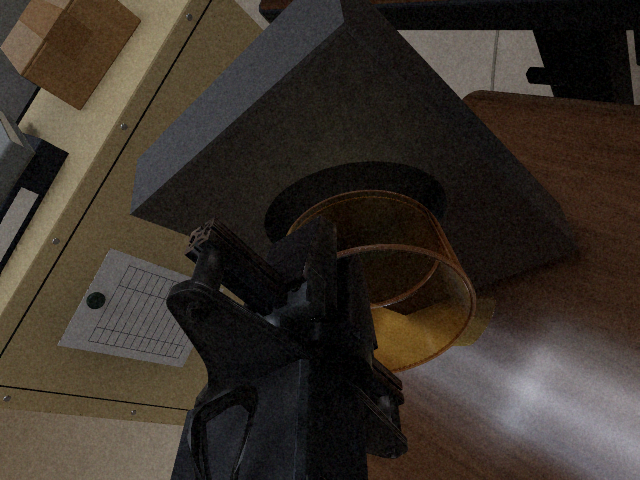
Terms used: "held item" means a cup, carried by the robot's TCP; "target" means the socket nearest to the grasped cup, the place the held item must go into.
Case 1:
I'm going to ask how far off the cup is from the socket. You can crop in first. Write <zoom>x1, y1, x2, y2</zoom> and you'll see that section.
<zoom>120, 60, 470, 410</zoom>
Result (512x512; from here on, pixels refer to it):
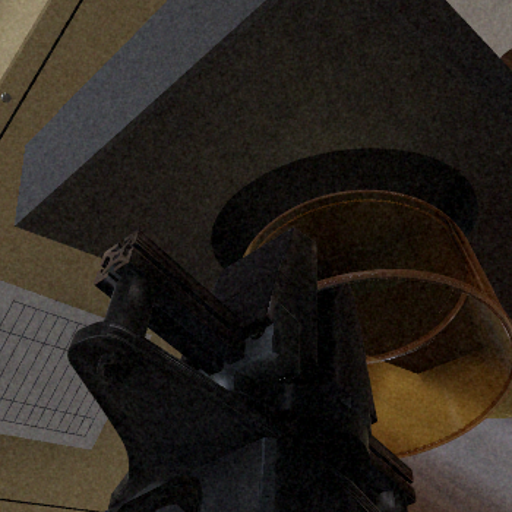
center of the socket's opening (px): (344, 235)
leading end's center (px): (354, 285)
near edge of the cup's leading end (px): (338, 190)
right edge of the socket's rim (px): (477, 213)
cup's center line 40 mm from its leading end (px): (371, 381)
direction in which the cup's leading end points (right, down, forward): [-0.05, -0.66, 0.75]
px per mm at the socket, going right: 3.1
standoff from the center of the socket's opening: 13.0 mm
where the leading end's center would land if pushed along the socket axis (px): (348, 251)
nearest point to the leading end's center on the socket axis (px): (349, 270)
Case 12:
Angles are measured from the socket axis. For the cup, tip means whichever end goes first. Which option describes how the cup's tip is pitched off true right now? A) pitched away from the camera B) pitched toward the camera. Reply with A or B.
A
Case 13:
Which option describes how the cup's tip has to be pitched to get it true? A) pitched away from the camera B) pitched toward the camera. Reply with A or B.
B
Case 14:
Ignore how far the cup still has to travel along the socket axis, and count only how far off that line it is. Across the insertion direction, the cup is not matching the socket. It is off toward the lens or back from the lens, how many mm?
Back from the lens, 10.4 mm.
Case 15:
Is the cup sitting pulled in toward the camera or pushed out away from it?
Pushed out away from the camera, 10.4 mm.
